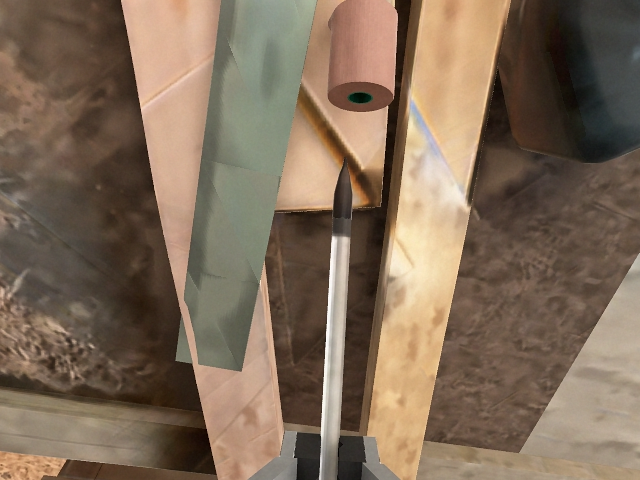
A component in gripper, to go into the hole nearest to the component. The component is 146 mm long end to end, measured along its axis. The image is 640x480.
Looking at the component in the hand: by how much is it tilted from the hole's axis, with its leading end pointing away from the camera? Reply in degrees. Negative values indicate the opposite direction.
-3

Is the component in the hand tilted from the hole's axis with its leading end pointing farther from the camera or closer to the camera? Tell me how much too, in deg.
3° closer

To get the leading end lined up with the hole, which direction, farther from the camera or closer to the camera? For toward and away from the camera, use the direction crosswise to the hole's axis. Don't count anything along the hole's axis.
closer
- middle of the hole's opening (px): [360, 98]
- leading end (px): [345, 157]
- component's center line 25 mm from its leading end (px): [341, 219]
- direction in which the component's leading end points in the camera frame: [0.06, -1.00, 0.04]
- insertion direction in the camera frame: [0.06, -0.99, 0.10]
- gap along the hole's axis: 23 mm
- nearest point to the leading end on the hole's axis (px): [357, 155]
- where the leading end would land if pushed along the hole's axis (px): [348, 101]
